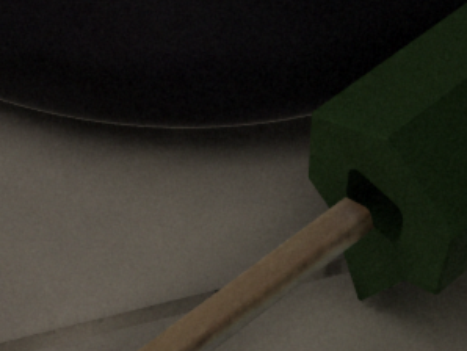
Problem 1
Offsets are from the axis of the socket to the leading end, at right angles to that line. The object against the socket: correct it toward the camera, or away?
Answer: away
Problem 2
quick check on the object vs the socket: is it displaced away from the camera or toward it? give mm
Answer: toward the camera, 3 mm
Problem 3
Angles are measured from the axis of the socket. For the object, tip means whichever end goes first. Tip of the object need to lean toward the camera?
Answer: Yes
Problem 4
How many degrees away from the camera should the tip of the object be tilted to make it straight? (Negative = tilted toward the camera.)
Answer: -1.8°
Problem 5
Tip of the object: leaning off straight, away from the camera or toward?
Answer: Away
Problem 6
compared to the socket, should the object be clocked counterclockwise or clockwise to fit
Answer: clockwise
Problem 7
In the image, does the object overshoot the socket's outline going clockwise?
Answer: No.
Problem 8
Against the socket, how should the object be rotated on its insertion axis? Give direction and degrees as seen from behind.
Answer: Clockwise 25.6°
